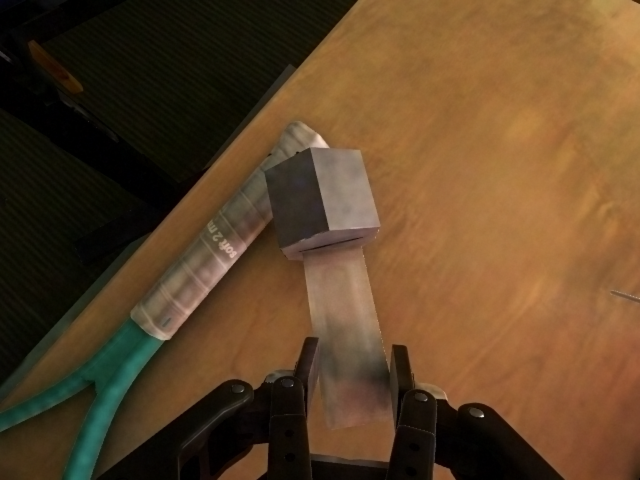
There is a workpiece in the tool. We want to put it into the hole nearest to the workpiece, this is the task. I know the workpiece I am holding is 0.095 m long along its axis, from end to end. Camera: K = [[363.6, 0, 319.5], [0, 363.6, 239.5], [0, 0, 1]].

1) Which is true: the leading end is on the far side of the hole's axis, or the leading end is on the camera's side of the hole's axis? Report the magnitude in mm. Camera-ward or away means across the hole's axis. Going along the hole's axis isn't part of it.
Hard to tell from this view: probably between 8.0 mm to the camera's side and 4.0 mm to the far side. I'd look again from closer, or from another side.

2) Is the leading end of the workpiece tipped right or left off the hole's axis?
Right

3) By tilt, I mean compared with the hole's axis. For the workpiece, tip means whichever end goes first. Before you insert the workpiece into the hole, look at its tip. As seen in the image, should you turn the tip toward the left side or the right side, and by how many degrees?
The left side, 3 degrees

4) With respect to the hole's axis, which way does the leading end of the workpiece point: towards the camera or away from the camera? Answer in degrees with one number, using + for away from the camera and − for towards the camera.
15

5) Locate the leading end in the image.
(331, 248)

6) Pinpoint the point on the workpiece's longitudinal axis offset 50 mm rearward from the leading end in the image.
(346, 330)

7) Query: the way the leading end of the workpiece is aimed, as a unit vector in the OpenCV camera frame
[-0.14, -0.87, 0.47]

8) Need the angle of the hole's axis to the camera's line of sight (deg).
77°

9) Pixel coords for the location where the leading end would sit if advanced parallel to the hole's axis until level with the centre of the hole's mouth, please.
(330, 244)

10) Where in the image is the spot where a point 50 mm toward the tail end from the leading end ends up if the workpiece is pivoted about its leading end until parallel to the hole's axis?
(351, 332)
